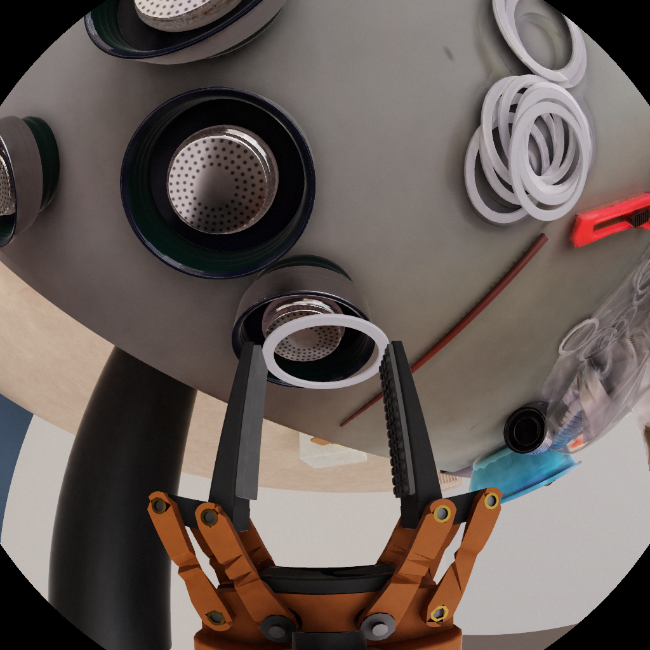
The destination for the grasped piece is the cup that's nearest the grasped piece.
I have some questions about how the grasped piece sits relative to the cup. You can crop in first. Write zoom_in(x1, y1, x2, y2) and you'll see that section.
zoom_in(160, 230, 440, 510)
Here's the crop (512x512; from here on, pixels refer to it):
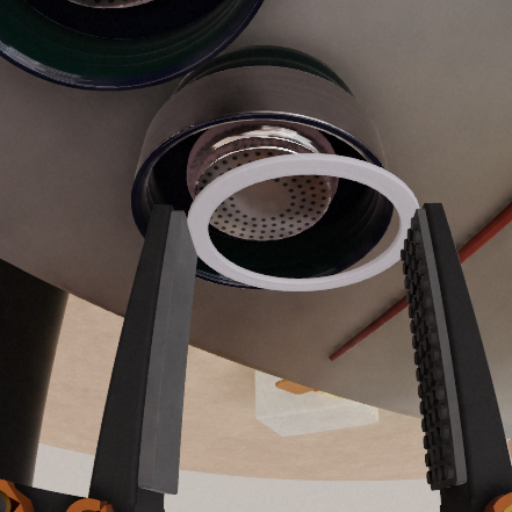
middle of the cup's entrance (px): (262, 219)
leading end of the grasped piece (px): (304, 232)
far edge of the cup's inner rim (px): (268, 287)
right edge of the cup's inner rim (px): (387, 214)
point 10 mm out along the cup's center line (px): (262, 250)
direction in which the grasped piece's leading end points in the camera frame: [-0.03, -0.76, 0.65]
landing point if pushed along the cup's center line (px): (303, 219)

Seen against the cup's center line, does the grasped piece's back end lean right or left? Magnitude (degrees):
left, 1 degree

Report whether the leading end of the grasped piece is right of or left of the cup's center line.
right

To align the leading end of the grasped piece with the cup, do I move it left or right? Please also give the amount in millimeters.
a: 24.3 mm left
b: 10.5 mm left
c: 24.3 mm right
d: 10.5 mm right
b

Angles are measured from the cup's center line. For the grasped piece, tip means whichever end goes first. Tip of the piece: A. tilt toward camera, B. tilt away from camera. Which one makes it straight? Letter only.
B

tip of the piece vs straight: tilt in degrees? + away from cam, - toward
-5°
